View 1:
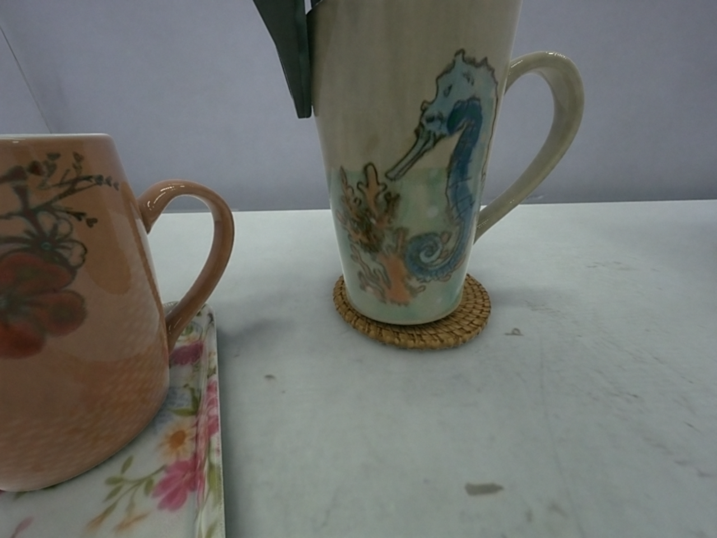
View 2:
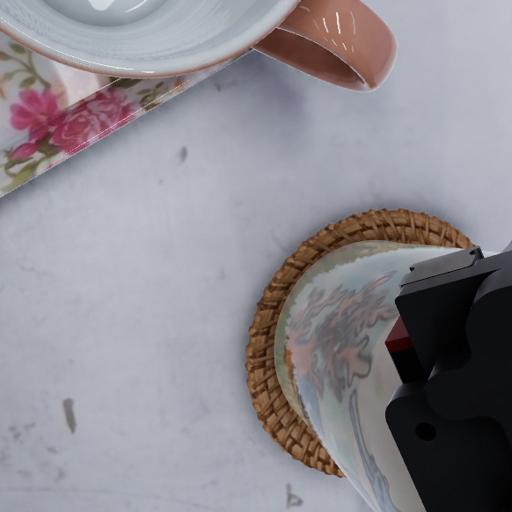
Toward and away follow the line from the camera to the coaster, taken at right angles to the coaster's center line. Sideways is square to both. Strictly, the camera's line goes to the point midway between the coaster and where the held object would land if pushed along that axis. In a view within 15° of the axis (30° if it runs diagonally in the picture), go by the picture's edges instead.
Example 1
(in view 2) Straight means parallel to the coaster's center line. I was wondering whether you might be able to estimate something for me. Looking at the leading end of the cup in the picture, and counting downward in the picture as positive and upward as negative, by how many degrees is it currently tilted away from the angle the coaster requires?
+4°

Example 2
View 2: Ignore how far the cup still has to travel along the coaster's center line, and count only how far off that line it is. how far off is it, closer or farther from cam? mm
closer, 11 mm

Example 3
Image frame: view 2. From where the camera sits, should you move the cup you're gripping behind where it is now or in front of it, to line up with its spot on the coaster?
Behind

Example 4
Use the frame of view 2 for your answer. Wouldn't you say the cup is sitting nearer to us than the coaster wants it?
Yes
